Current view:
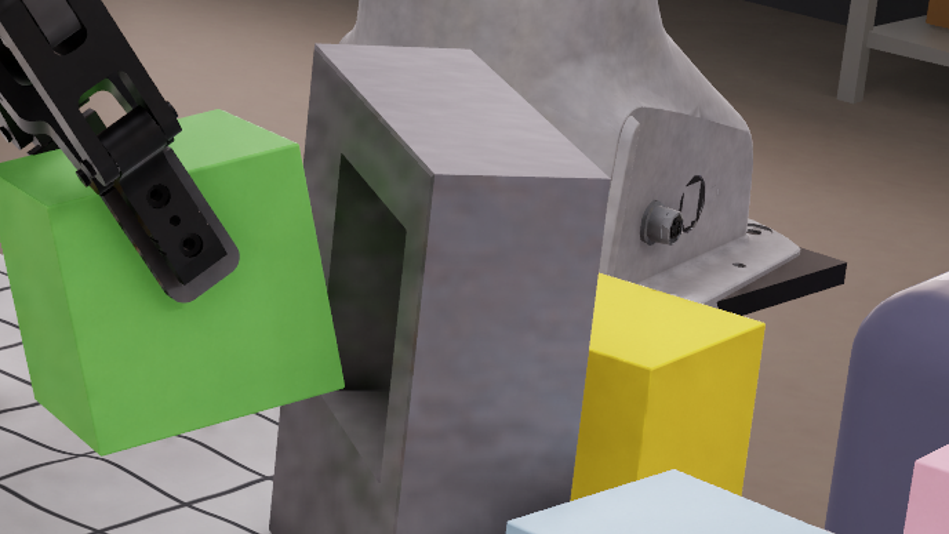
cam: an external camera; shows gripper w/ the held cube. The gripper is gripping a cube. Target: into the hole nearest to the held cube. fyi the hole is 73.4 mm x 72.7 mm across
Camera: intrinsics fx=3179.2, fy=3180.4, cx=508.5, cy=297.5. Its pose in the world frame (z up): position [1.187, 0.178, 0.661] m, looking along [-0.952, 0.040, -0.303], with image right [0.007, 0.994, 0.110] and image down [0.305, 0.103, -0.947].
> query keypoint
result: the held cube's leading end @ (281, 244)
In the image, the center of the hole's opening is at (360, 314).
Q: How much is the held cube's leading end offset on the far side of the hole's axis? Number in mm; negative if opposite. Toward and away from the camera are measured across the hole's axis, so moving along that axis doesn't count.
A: +8.0
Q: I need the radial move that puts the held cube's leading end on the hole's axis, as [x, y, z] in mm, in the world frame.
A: [13.0, 3.8, -15.7]
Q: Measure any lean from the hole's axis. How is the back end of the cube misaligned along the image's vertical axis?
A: Tilted down
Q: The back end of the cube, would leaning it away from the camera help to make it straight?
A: Yes
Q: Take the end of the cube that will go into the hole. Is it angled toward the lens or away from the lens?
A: Away from the lens
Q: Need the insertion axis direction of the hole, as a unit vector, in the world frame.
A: [-0.28, 0.96, 0.00]
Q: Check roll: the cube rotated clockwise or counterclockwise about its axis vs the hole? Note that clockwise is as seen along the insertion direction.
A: counterclockwise
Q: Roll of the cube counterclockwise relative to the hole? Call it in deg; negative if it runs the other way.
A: +7.4
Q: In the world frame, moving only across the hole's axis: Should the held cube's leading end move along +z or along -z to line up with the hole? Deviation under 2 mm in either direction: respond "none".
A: -z
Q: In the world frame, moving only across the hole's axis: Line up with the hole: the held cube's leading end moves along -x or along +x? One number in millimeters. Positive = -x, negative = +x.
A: -13.0
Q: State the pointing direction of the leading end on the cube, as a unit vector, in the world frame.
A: [-0.39, 0.89, 0.24]
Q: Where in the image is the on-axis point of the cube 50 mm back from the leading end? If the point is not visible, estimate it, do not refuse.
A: (111, 289)
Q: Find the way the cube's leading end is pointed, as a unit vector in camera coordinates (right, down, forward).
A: [0.91, -0.25, 0.33]
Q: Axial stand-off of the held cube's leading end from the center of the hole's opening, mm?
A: 20.8 mm
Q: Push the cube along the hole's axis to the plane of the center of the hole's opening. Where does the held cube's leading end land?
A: (353, 245)
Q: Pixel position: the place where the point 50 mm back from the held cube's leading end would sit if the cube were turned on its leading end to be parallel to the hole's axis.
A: (104, 241)
